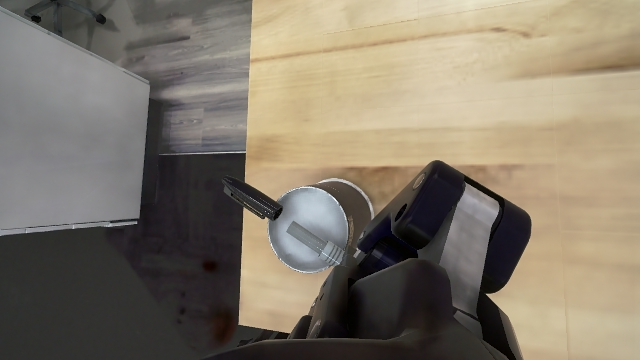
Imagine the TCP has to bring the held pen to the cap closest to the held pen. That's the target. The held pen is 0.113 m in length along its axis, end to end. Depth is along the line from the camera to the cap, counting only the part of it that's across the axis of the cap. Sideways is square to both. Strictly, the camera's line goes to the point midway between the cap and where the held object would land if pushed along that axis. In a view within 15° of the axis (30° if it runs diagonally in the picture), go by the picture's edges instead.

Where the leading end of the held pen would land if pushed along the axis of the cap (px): (273, 215)
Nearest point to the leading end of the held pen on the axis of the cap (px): (293, 224)
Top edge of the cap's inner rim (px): (282, 207)
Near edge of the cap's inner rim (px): (275, 212)
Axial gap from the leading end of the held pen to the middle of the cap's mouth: 13.8 mm
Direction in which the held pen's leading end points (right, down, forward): [-0.84, -0.54, 0.09]

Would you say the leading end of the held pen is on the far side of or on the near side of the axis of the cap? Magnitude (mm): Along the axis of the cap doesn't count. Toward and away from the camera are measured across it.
Hard to tell from this view: somewhere between 9.0 mm to the near side and 1.0 mm to the far side. A closer look or another angle would help.
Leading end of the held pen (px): (289, 226)
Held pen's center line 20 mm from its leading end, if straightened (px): (314, 242)
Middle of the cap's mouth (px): (277, 213)

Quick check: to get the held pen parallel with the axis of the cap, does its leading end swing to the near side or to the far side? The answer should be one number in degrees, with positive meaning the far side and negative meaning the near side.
+10

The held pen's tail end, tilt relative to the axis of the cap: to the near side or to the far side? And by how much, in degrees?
10 deg to the far side
